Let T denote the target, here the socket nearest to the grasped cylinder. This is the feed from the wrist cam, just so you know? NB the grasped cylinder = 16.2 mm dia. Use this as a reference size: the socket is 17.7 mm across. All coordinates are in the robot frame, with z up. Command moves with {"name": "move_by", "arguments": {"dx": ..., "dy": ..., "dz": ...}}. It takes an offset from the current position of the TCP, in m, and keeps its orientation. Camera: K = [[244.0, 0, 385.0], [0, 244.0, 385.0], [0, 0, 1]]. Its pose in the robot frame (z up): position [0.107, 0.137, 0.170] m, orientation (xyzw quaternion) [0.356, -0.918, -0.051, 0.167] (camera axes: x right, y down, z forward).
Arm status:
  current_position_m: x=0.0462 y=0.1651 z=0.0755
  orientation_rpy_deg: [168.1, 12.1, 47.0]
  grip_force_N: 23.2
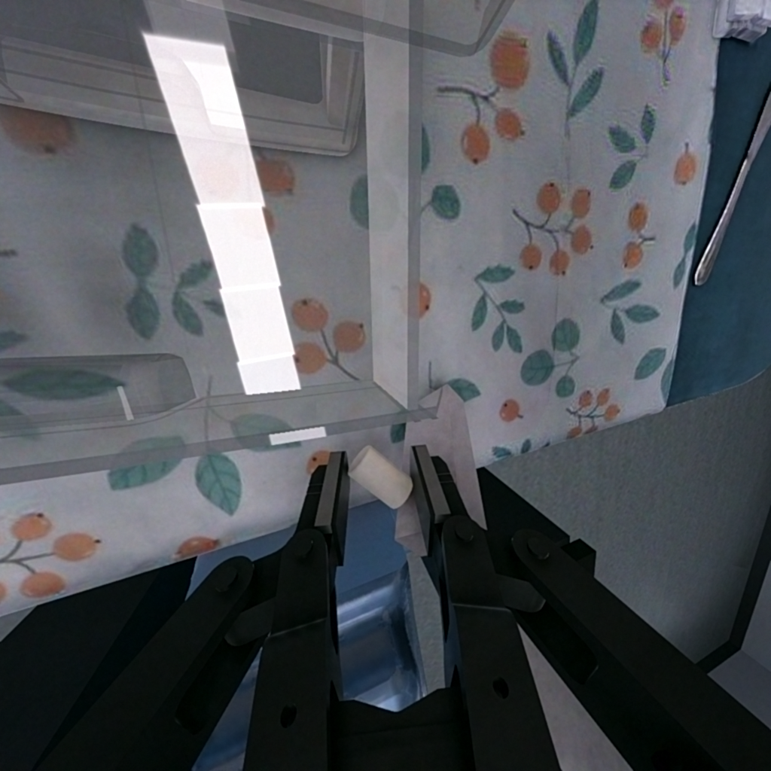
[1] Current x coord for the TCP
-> 0.0462
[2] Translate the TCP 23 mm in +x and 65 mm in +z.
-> {"name": "move_by", "arguments": {"dx": 0.0230, "dy": 0.0000, "dz": 0.0650}}
